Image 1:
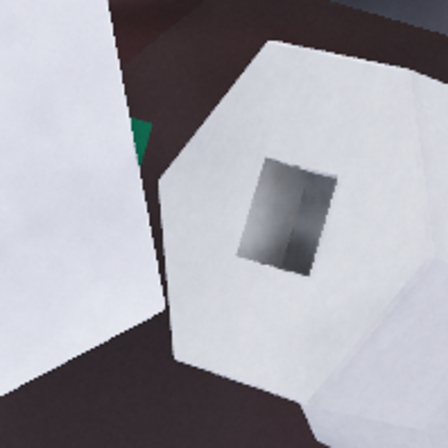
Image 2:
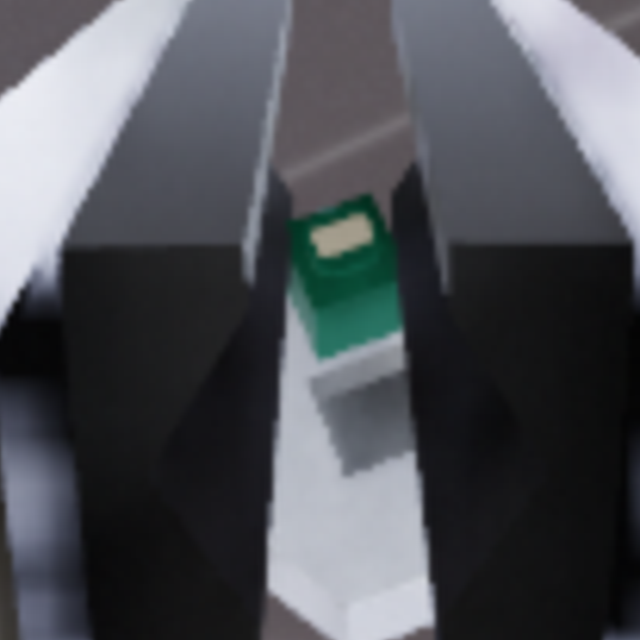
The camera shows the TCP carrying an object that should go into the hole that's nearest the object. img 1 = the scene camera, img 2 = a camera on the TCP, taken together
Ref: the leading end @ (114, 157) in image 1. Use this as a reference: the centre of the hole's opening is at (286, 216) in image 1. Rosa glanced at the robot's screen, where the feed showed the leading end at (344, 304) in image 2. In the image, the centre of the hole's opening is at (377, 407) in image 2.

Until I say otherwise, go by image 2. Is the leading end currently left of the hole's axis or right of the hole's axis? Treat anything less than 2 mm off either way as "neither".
Left
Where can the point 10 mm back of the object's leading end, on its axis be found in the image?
(342, 247)
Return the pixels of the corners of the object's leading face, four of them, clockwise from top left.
(282, 281), (370, 249), (407, 328), (317, 362)
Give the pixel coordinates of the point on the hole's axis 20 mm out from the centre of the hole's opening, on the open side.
(374, 324)
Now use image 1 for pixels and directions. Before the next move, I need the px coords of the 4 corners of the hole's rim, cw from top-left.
(265, 156), (338, 175), (308, 278), (235, 256)
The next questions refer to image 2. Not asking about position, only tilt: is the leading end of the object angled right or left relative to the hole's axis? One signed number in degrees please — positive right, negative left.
-1
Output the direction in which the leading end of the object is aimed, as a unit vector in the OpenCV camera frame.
[0.00, 0.31, 0.95]
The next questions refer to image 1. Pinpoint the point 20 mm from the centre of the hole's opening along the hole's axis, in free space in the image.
(150, 175)
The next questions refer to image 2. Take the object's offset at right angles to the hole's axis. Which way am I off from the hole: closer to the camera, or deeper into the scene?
Closer to the camera.
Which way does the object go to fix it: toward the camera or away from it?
Away from the camera, 1.5 mm.
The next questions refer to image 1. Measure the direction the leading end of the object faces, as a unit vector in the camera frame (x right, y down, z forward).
[0.61, 0.22, 0.76]
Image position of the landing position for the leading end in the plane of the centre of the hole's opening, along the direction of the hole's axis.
(306, 216)
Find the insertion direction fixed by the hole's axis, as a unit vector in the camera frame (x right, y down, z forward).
[0.59, 0.23, 0.78]
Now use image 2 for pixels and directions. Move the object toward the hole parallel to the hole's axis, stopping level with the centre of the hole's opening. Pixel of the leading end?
(353, 423)
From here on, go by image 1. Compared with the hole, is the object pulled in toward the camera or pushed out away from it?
Pulled in
